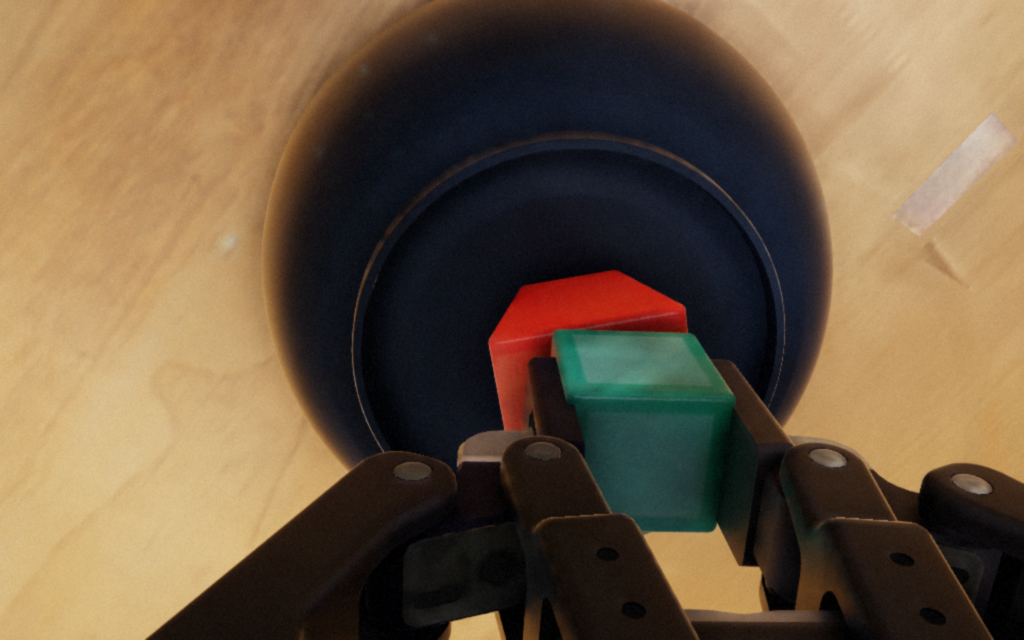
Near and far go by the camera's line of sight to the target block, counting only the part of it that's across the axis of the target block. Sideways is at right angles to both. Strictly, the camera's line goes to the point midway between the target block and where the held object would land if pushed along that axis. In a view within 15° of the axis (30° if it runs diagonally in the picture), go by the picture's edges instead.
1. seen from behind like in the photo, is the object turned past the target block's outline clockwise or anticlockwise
clockwise
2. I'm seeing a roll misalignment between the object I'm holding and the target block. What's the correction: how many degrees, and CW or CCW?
12° CCW
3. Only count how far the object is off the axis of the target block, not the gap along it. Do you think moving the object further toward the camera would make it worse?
Yes
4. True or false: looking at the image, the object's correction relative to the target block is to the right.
False
